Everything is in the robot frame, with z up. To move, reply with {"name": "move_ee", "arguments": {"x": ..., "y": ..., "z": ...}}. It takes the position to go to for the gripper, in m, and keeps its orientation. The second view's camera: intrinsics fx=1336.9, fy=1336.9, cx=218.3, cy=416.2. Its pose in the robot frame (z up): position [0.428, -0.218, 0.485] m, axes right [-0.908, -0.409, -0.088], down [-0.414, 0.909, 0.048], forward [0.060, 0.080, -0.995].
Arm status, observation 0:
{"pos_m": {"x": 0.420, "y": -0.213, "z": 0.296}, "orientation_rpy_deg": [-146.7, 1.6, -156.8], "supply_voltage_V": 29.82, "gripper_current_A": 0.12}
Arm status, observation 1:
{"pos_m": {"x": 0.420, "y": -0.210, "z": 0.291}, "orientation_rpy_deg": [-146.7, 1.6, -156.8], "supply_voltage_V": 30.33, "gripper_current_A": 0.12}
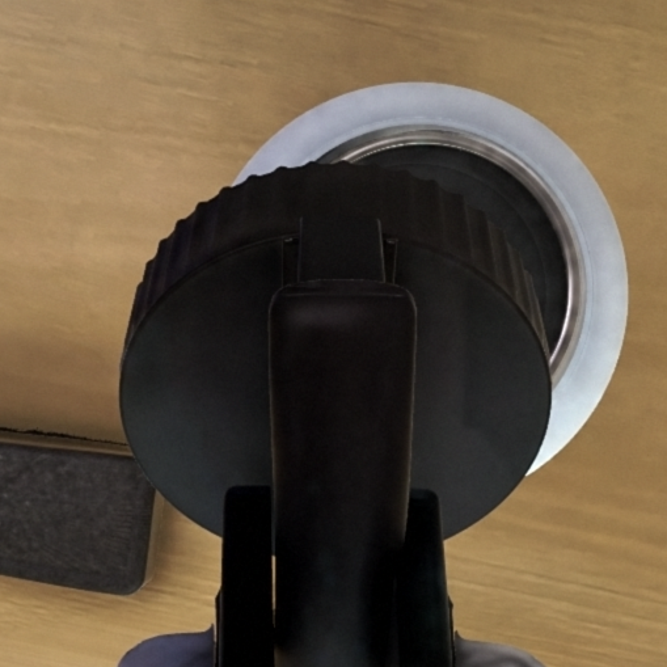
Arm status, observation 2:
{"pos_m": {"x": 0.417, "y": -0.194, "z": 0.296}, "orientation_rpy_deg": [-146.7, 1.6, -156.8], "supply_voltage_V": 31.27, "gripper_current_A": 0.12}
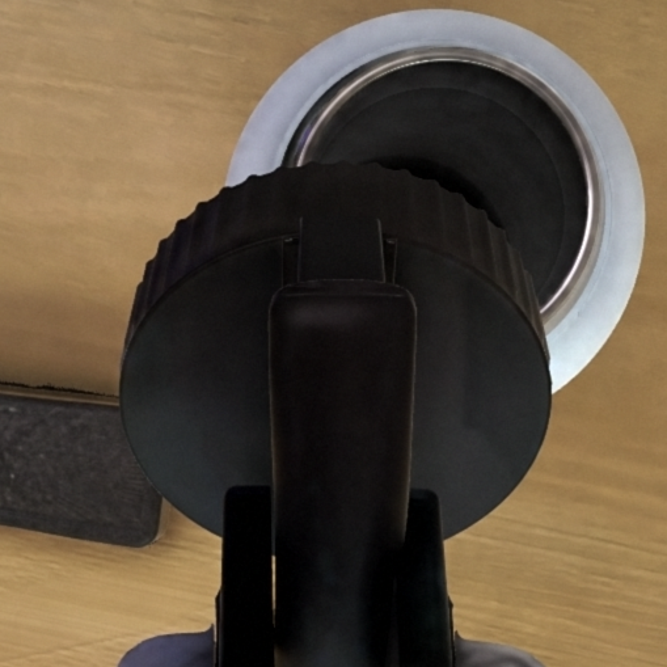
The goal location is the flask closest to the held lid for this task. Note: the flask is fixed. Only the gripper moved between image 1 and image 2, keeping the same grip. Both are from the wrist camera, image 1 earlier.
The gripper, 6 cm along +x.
{"name": "move_ee", "arguments": {"x": 0.477, "y": -0.194, "z": 0.296}}
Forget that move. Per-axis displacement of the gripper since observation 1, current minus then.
{"x": -0.003, "y": 0.016, "z": 0.005}
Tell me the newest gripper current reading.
0.12 A
